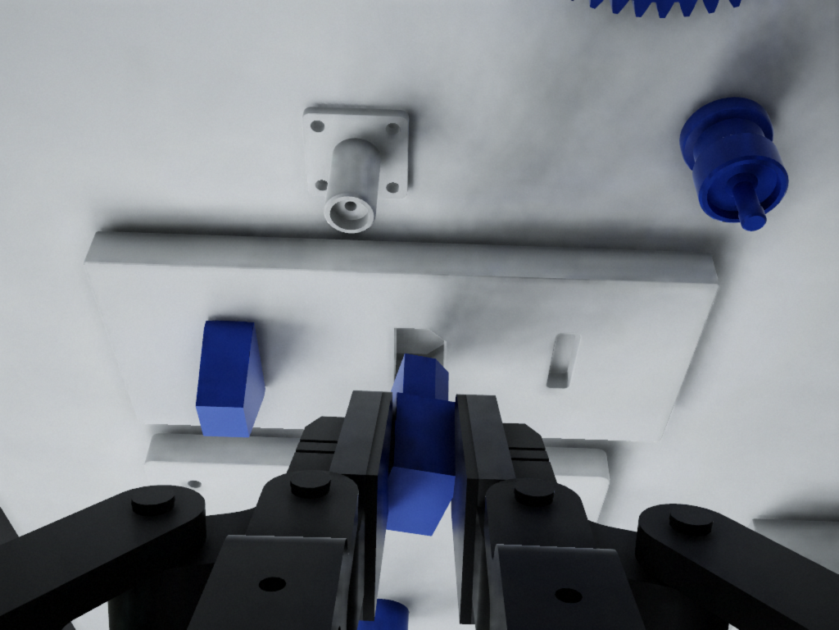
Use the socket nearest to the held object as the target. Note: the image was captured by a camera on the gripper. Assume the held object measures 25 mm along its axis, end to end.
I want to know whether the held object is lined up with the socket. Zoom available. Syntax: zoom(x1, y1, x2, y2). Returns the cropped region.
zoom(240, 250, 580, 590)
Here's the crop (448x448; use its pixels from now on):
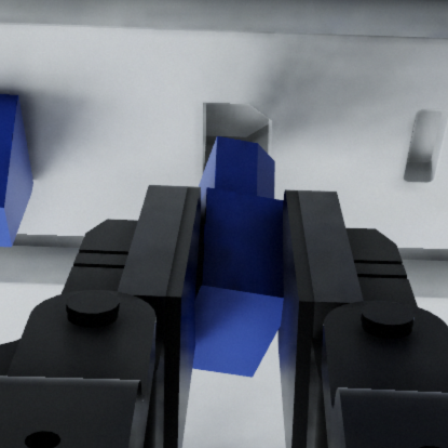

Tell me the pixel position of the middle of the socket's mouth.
(236, 145)

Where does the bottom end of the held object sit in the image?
(234, 178)

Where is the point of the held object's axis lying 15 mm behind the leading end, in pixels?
(230, 266)

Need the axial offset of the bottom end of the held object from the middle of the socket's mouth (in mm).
10 mm

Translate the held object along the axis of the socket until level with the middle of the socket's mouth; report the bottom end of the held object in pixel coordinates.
(235, 128)

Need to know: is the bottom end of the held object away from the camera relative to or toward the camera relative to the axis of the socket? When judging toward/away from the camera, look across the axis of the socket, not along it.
Toward

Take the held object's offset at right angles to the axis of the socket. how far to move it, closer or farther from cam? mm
farther, 4 mm

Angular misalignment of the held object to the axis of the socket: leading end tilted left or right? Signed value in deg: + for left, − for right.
0
